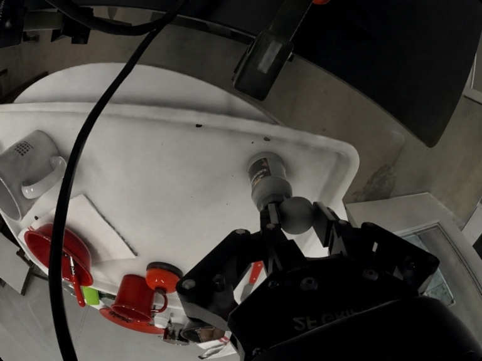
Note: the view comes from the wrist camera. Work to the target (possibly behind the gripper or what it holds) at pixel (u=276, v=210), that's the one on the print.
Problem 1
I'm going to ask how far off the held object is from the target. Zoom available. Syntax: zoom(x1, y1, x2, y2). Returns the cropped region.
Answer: zoom(250, 160, 370, 280)
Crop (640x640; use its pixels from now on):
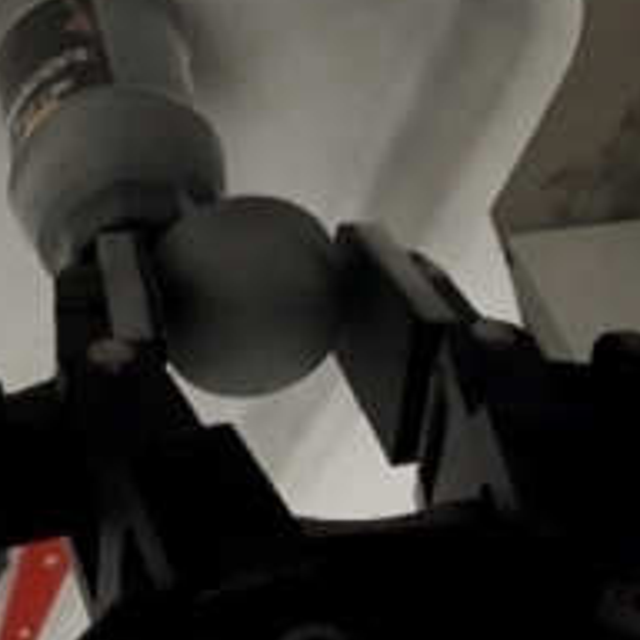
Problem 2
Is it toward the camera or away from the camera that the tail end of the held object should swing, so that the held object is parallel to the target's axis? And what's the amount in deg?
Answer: away, 13°
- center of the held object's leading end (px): (241, 286)
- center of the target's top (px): (139, 271)
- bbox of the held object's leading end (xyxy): [141, 195, 339, 368]
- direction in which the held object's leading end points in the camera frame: [0.05, -0.38, 0.92]
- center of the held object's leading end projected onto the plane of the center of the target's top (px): (229, 248)
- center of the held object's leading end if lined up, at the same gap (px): (148, 309)
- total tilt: 13°
